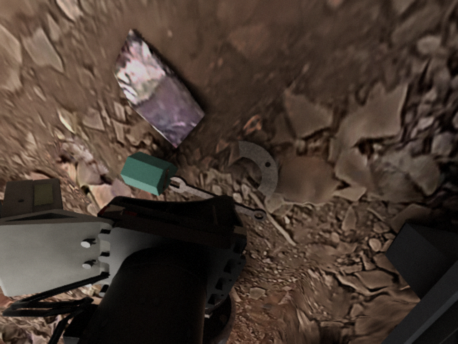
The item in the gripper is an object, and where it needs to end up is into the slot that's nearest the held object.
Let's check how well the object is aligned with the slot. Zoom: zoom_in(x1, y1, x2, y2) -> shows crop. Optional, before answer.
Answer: zoom_in(140, 130, 240, 230)
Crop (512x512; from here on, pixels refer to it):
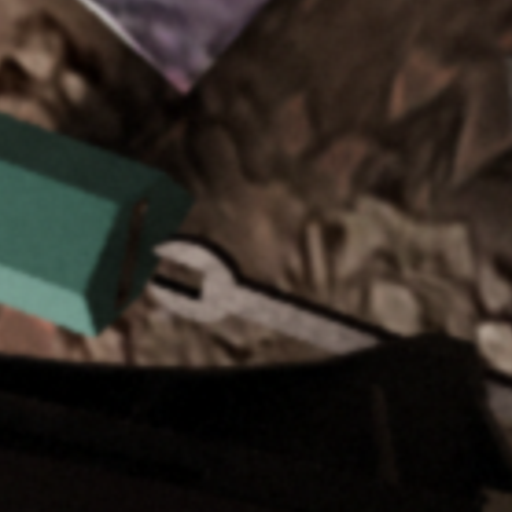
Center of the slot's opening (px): (130, 254)
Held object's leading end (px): (154, 262)
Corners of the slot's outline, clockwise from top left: (132, 214), (146, 204), (128, 292), (116, 304)
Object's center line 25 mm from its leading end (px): (253, 300)
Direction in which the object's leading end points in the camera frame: [-0.94, -0.35, 0.02]
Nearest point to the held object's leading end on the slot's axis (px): (155, 264)
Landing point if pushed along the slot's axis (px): (129, 253)
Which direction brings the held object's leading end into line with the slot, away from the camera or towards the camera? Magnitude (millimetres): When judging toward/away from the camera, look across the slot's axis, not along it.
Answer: Hard to tell from this view: somewhere between 4.0 mm towards and 7.0 mm away. A closer look or another angle would help.
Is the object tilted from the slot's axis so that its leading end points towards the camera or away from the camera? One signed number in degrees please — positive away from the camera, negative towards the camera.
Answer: 0
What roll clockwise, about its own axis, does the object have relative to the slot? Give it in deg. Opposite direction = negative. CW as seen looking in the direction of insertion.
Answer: -11
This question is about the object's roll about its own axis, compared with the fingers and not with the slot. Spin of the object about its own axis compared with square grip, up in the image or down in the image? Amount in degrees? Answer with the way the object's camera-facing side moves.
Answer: 10° down
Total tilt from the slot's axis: 0°
